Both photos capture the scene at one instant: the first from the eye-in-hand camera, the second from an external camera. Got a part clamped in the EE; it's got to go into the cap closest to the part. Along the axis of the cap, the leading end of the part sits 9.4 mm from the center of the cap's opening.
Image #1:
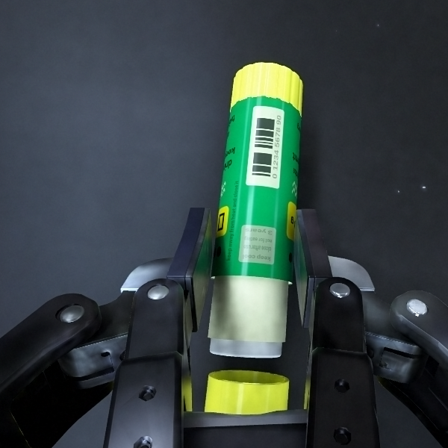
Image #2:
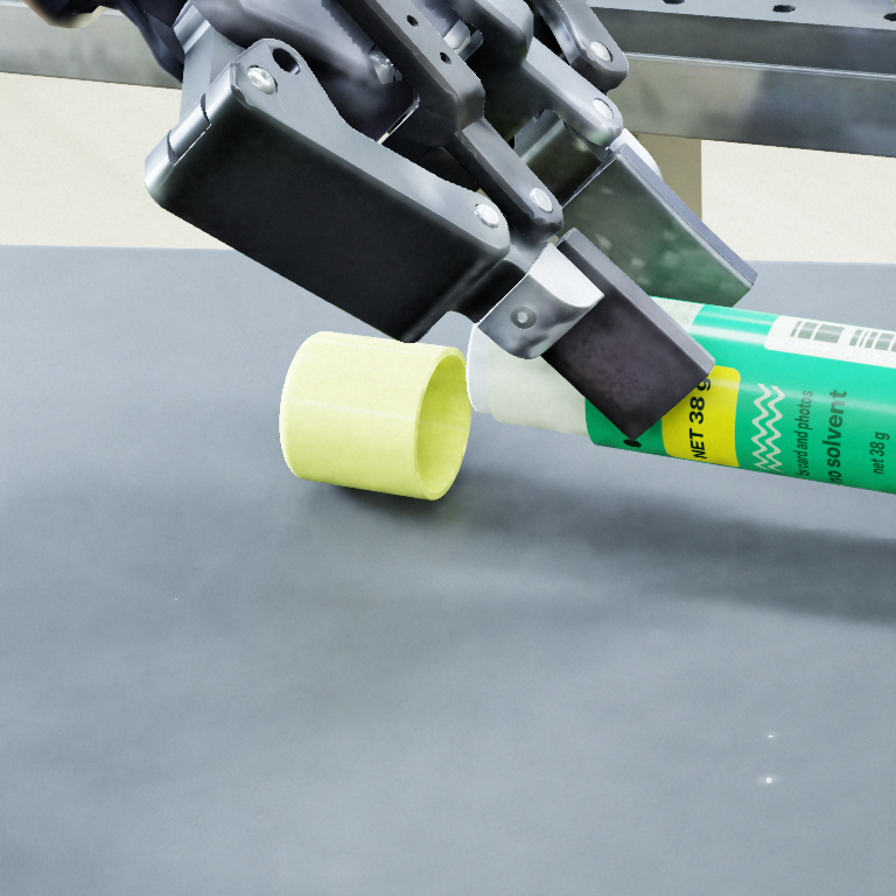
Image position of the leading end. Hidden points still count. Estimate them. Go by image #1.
(245, 354)

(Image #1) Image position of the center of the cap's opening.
(249, 376)

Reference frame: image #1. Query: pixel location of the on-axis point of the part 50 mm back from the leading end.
(257, 216)

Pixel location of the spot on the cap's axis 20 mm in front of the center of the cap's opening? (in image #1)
(254, 321)

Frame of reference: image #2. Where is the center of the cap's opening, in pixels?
(443, 424)

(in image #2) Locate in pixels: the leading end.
(487, 349)

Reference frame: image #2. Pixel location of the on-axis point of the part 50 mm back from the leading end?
(735, 388)

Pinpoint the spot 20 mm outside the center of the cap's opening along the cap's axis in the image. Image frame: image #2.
(538, 437)

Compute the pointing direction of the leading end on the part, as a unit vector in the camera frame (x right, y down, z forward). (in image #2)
[-0.93, -0.16, 0.33]

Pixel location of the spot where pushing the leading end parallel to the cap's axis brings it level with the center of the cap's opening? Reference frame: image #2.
(442, 344)

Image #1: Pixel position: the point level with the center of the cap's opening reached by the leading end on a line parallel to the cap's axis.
(242, 384)

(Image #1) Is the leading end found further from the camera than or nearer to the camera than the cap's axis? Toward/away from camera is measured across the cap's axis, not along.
Nearer

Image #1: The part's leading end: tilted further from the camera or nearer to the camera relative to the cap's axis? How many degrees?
Nearer, 2°

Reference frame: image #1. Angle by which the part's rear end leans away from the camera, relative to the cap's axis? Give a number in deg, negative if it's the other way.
2

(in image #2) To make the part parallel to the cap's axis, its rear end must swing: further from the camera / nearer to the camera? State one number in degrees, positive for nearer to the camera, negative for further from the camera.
1

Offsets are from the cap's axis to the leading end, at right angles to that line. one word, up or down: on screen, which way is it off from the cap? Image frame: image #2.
up

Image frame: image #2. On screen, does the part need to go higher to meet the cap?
No

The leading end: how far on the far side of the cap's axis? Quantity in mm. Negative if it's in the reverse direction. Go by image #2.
-6.5

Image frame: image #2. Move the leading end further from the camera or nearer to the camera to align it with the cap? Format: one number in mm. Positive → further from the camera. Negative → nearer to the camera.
6.5
